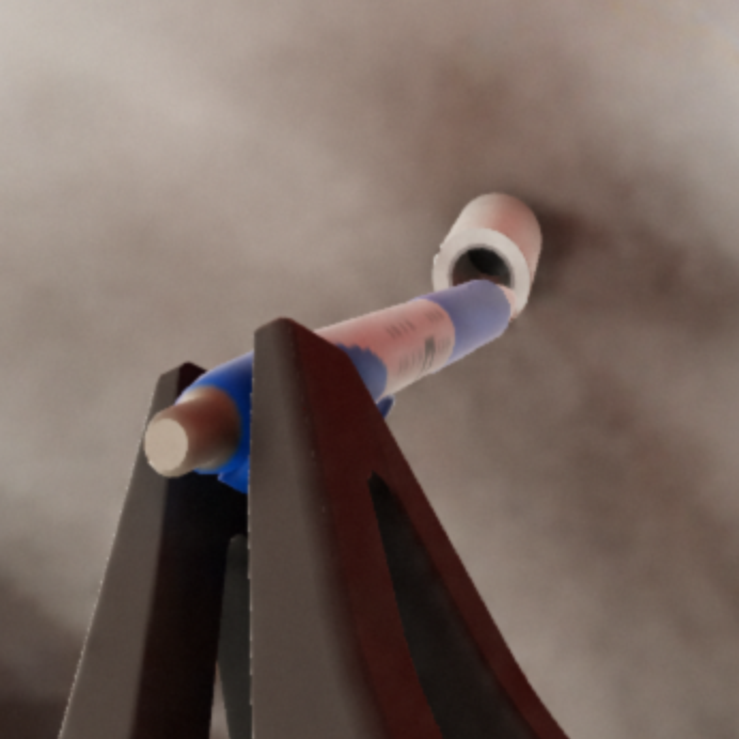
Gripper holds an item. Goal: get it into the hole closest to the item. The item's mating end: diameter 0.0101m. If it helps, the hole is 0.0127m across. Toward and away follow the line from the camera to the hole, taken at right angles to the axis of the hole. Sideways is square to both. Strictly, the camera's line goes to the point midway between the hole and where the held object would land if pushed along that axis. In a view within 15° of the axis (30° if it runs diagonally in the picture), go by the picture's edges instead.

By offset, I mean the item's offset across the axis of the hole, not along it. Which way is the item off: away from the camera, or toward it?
toward

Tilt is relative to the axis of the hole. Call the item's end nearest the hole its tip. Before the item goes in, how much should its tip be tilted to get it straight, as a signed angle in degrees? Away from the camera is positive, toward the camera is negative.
-7°

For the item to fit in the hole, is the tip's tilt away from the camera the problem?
Yes

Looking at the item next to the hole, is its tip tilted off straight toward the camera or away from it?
Its tip is tilted off away from the camera.

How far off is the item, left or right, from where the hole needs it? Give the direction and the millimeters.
6 mm right

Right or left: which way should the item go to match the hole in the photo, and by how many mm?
Left, 6 mm

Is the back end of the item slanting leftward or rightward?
It slants leftward.
